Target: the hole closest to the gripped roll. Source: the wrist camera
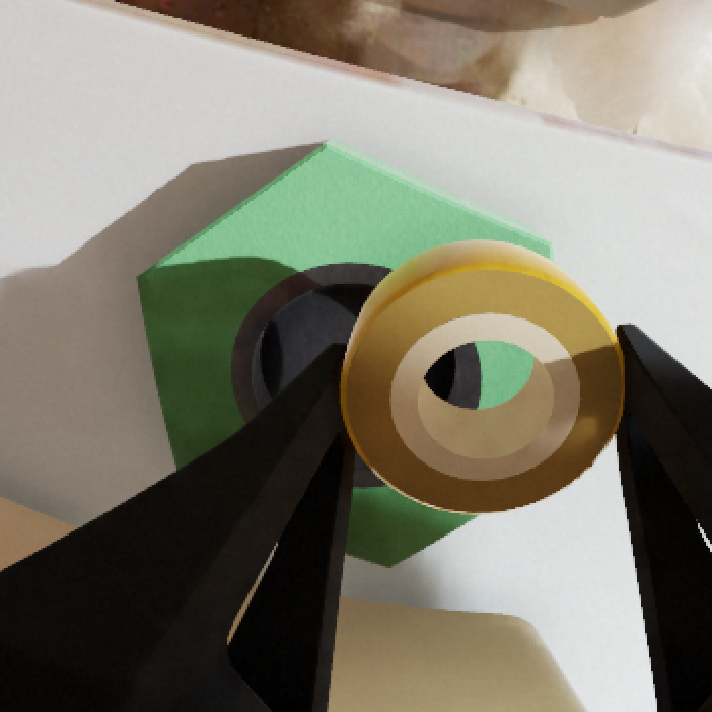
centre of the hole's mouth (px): (355,382)
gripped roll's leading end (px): (476,358)
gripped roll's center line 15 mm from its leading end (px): (484,392)
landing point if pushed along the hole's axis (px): (460,314)
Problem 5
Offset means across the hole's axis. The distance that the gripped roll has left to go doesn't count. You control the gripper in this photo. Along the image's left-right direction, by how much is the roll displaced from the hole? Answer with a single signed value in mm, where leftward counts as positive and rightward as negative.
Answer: -23.4 mm
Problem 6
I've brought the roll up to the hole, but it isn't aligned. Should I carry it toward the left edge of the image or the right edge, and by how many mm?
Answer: The left edge, 23.4 mm
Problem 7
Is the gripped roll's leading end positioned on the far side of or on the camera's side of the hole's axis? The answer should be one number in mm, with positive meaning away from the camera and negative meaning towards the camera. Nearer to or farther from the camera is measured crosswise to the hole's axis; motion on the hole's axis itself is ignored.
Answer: -13.8
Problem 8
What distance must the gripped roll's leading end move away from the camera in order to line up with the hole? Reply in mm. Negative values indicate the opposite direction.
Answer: 13.8
